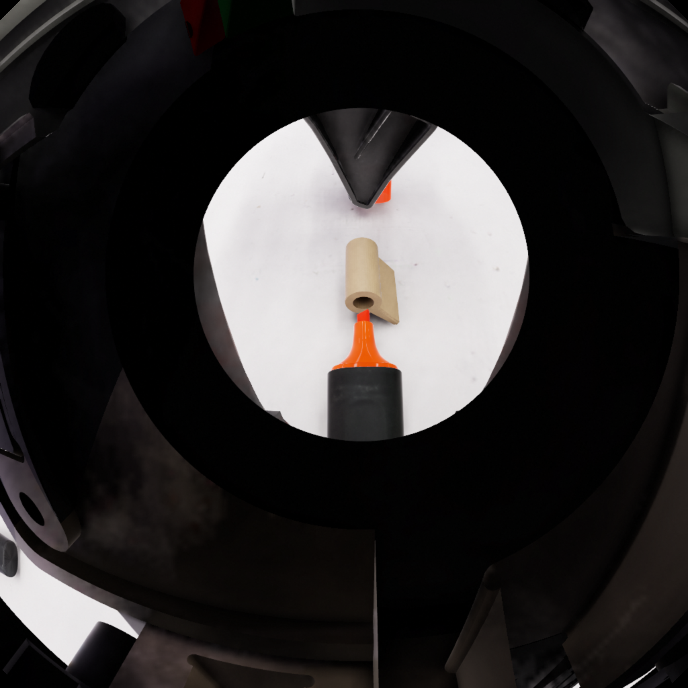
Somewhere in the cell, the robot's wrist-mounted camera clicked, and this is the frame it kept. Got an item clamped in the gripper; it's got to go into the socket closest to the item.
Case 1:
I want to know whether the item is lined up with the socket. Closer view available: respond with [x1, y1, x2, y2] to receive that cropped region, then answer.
[290, 260, 410, 380]
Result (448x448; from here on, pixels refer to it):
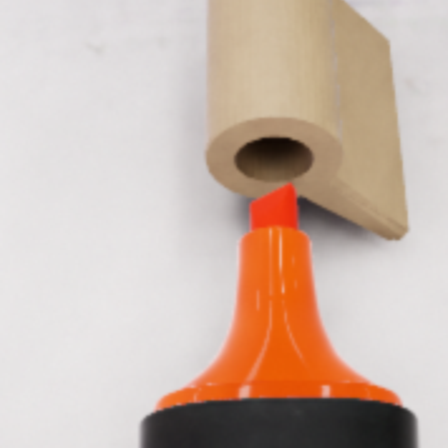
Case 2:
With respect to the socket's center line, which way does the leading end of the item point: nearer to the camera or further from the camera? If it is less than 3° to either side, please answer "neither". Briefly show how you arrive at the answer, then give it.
If it were straight, the item would be seen about 54° from end-on
It's seen about 59° from end-on
Its tail end leans 59 - 54 = 5° further from the camera, so its leading end points nearer to the camera
=> Nearer
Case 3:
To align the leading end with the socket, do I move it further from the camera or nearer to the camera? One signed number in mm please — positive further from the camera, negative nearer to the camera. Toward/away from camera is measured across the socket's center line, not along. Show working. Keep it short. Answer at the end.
Leading end at (275, 188), socket at (274, 159)
Gap along the axis ≈ 9.0 mm
Pushed straight in, it lands at (273, 126)
Its miss has a component of 33.8 px nearer to the camera
Scale that way ≈ 5.33 px/mm
Offset = 33.8 / 5.33 = 6.3 mm
=> 6.3
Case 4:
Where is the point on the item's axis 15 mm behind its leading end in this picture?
(278, 312)
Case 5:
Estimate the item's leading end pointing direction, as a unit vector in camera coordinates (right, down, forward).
[0.01, -0.91, 0.42]
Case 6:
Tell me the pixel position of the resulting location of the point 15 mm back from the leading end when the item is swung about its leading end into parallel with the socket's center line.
(278, 305)
